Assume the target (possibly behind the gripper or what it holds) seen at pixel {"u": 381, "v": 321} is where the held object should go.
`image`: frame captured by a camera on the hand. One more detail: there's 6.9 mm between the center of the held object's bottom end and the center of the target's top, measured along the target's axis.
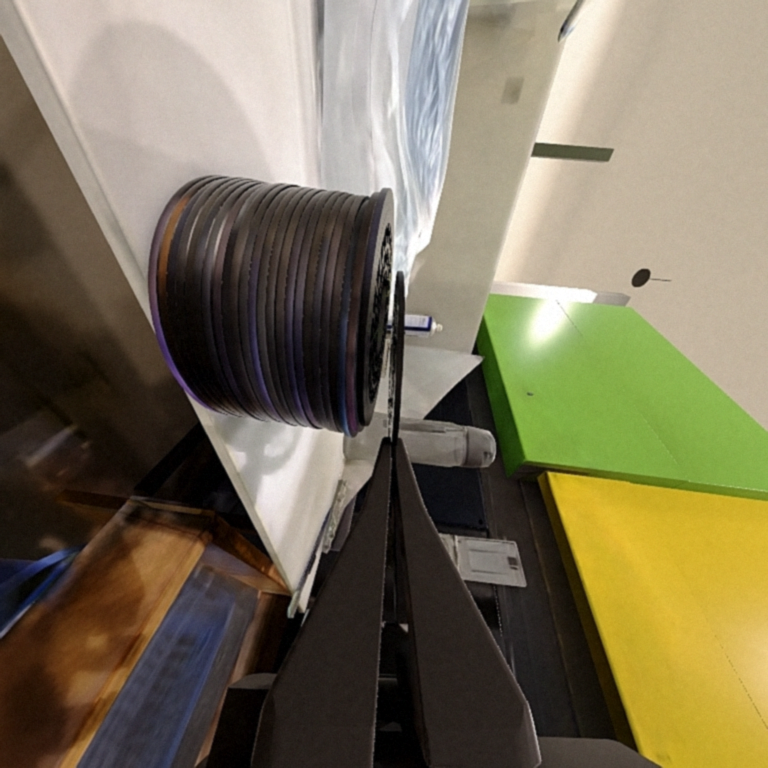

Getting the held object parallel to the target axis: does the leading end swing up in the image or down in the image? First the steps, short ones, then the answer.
Leading end at [391, 369]
10 mm back along its center line: [409, 370]
If it were straight, that would be at [409, 371]
The difference has a component of 1.2 px up in the image
At about 1.8 px/mm, that's 1.2 / 1.8 = 0.7 mm
Its tail end leans asin(0.7 / 10) = 4° that way, so its leading end points down in the image
Final answer: up
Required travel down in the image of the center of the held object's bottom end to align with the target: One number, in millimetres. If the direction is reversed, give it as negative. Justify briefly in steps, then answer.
Leading end at [391, 369], target at [381, 321]
Gap along the axis ≈ 6.9 mm
Pushed straight on, it lands at [379, 368]
Its miss has a component of 46.7 px down in the image
Scale that way ≈ 1.96 px/mm
Offset = 46.7 / 1.96 = 23.8 mm
Final answer: -23.8
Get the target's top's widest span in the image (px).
239 px
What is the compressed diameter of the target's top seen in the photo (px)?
20 px
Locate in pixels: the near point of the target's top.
[369, 301]
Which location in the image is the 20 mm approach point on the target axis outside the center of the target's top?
[423, 325]
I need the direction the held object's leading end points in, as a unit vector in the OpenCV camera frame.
[-1.00, -0.05, -0.01]
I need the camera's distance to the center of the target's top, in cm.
12.3 cm
